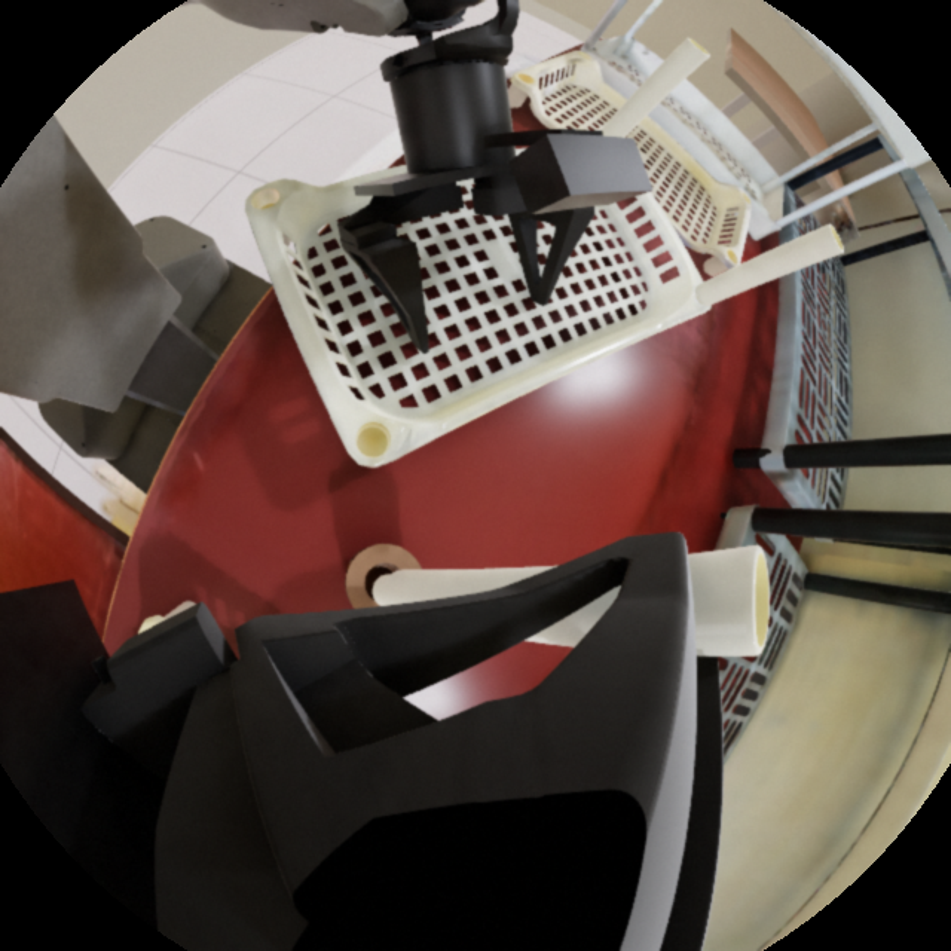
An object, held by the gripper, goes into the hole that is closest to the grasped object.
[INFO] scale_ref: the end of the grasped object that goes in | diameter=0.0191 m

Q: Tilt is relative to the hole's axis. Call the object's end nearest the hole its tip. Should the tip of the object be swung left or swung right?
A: It should be swung right.
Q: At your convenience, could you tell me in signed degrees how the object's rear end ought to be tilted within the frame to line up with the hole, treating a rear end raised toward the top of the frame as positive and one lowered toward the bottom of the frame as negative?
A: +2°
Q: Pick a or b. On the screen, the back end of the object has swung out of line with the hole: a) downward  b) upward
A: a
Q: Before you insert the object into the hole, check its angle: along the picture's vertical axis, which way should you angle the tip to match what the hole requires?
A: Down
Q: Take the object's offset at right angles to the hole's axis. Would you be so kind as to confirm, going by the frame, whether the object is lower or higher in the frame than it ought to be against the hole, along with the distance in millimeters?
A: Lower, 3.6 mm
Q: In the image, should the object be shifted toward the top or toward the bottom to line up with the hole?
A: Toward the top
